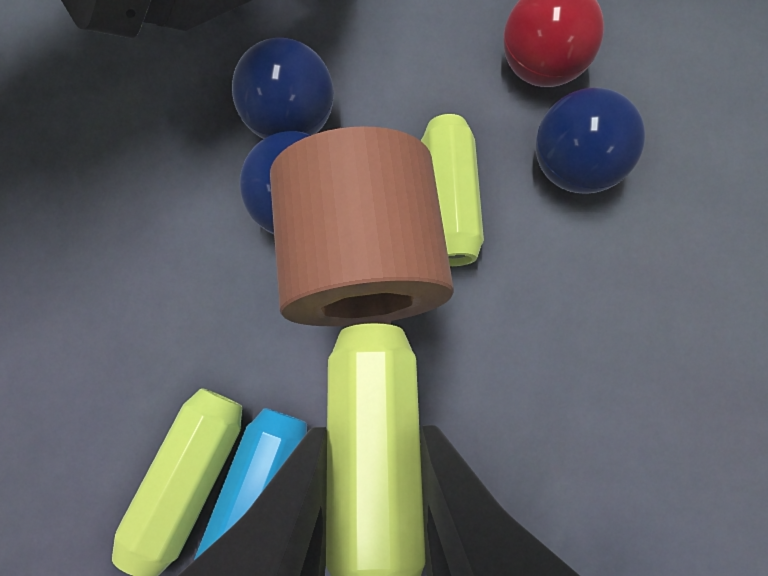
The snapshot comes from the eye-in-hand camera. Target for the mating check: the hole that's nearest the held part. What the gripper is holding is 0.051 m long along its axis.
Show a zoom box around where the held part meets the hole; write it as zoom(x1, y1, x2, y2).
zoom(160, 136, 600, 576)
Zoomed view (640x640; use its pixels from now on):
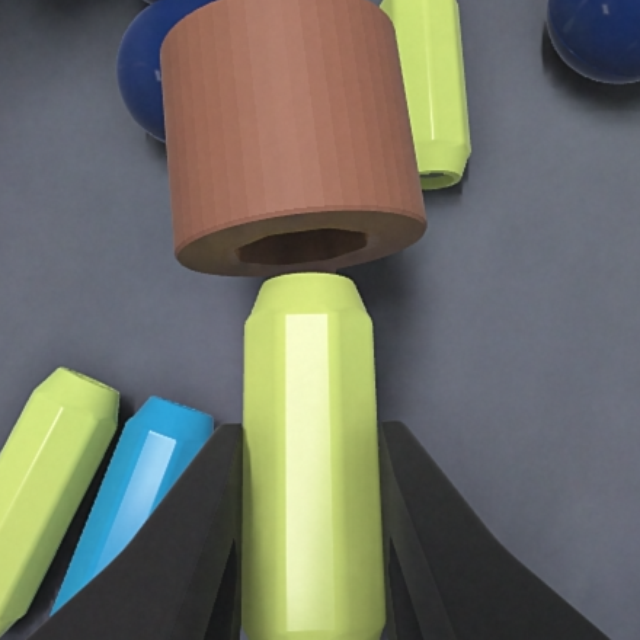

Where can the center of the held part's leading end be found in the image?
[308, 283]

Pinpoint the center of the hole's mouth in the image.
[302, 248]

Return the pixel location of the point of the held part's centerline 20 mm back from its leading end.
[310, 422]

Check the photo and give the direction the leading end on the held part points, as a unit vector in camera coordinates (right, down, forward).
[-0.03, -0.94, 0.33]

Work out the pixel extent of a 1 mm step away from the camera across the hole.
1.6

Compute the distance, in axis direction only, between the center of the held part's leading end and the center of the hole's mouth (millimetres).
5.1

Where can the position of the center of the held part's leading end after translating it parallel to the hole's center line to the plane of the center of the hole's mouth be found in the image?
[304, 250]

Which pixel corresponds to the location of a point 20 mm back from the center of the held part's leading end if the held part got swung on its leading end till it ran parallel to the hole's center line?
[324, 421]

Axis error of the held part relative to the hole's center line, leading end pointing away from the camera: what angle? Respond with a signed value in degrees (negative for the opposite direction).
4

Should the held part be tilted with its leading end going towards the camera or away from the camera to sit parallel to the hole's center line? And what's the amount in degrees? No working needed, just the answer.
4° towards

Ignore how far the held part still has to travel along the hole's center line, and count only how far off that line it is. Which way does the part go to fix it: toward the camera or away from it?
Toward the camera, 1.7 mm.

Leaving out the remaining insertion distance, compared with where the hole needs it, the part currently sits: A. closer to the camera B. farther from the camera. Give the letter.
B

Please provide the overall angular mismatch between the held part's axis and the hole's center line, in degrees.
7
